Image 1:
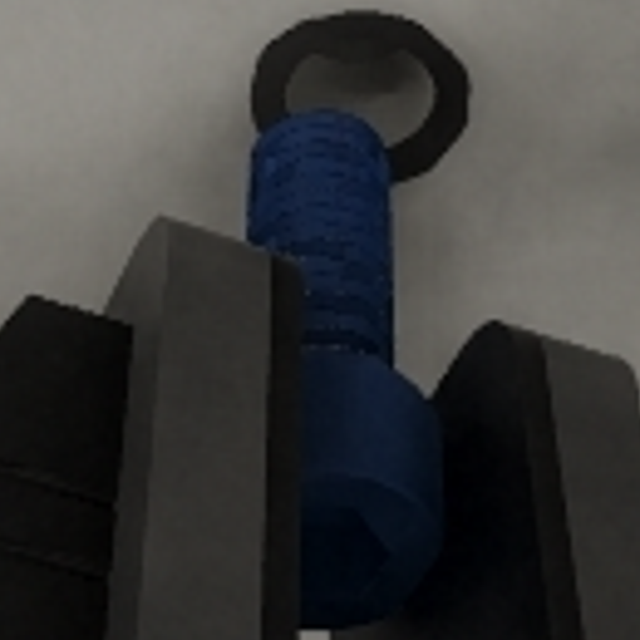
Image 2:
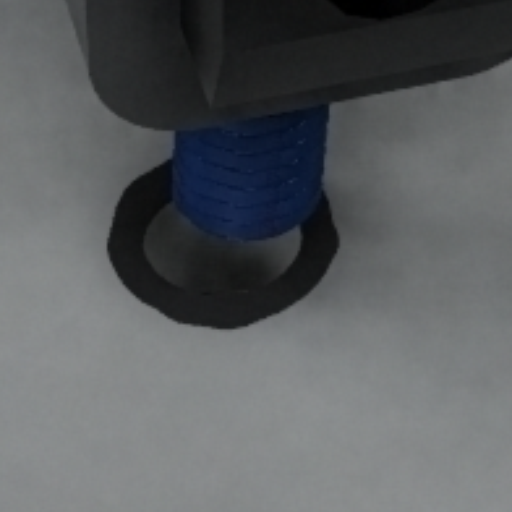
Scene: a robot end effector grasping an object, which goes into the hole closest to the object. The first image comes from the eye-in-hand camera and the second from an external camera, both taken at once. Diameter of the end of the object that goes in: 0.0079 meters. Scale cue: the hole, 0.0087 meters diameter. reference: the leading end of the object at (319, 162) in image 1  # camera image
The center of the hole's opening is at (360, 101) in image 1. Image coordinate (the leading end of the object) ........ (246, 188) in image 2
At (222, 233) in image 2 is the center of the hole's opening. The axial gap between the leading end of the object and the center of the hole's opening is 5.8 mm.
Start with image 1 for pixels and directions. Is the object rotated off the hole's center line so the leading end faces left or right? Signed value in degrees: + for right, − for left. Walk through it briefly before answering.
Leading end at (319, 162)
20 mm back along its center line: (317, 432)
If it were straight, that would be at (324, 410)
The difference has a component of 8.8 px left
At about 20.12 px/mm, that's 8.8 / 20.12 = 0.4 mm
Its tail end leans asin(0.4 / 20) = 1° that way, so its leading end points right
Answer: 1
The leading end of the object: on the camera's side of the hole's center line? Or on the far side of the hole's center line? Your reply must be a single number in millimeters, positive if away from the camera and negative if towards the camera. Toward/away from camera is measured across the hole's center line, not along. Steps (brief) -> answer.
Image 1: leading end at (319, 162), hole at (360, 101)
Image 2: leading end at (246, 188), hole at (222, 233)
Let g be the gap along the axis, d the offset away from image 1's camera, and s the offset to the right in image 1
s ≈ -2.4 mm
In image 1 it looks 3.3 mm out along the axis: 0.59 g + 0.8 d + 0.01 s = 3.3
In image 2 it looks 1.4 mm across the axis (right is positive): 0.79 d - 0.62 s = 1.4
Solving: g = 5.8 mm, d = -0.1 mm
Answer: -0.1
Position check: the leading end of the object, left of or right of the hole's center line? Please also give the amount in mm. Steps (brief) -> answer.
Leading end at (319, 162), hole at (360, 101)
Gap along the axis ≈ 5.8 mm
Pushed straight in, it lands at (318, 101)
Its miss has a component of 42.1 px left
Scale that way ≈ 17.28 px/mm
Offset = 42.1 / 17.28 = 2.4 mm
Answer: left, 2.4 mm
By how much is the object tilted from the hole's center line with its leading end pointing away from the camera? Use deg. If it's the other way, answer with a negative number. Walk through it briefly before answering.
If it were straight, the object would be seen about 38° from end-on
It's seen about 42° from end-on
Its tail end leans 42 - 38 = 4° away from the camera, so its leading end points towards the camera
Answer: -4
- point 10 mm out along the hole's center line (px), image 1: (365, 210)
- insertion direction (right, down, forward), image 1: [-0.03, -0.62, 0.79]
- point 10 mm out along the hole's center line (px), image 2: (216, 107)
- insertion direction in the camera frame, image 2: [0.00, 0.72, 0.69]
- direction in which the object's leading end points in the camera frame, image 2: [-0.08, 0.74, 0.67]
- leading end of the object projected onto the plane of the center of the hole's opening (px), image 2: (249, 259)
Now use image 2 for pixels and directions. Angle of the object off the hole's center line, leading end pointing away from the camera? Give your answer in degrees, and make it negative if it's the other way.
-2
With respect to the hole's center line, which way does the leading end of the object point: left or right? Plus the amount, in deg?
left, 4 degrees
